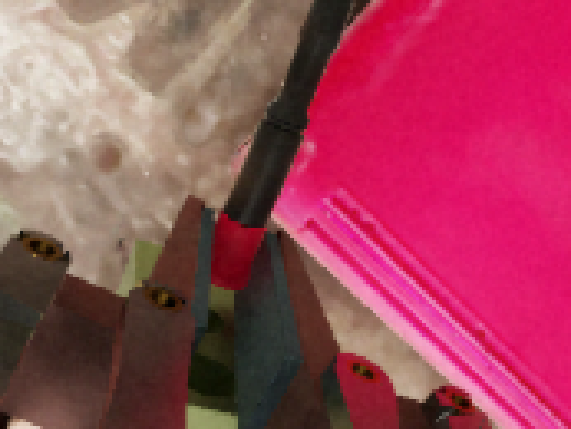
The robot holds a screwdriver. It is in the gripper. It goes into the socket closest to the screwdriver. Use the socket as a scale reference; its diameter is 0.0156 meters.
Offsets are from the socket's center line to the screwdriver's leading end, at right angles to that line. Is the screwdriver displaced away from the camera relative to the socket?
Yes
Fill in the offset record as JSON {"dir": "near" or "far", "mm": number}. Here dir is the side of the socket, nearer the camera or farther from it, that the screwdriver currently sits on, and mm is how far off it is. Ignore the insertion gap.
{"dir": "far", "mm": 3.0}
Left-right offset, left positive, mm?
-1.6 mm
